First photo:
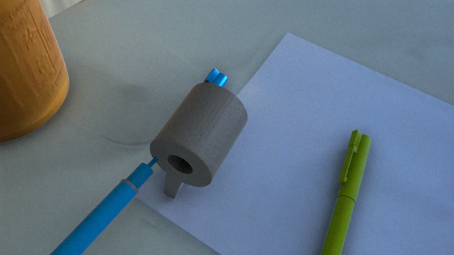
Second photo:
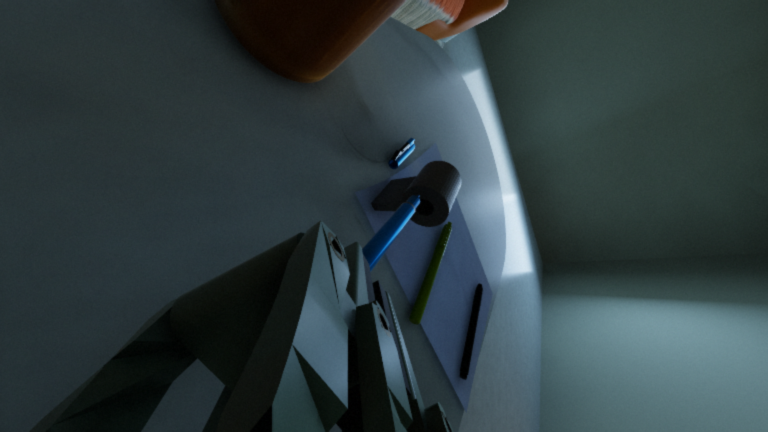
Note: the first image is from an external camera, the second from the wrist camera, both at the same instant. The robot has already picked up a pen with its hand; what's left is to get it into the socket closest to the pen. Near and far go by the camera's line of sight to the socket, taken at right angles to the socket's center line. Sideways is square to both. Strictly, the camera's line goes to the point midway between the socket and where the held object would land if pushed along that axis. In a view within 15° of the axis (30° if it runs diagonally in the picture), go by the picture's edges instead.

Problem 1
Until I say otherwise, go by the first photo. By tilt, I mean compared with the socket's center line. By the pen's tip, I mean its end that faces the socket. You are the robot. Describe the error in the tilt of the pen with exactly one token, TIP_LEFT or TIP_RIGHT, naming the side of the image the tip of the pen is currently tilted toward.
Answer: TIP_RIGHT
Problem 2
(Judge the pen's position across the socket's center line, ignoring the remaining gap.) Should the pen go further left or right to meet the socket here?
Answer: right
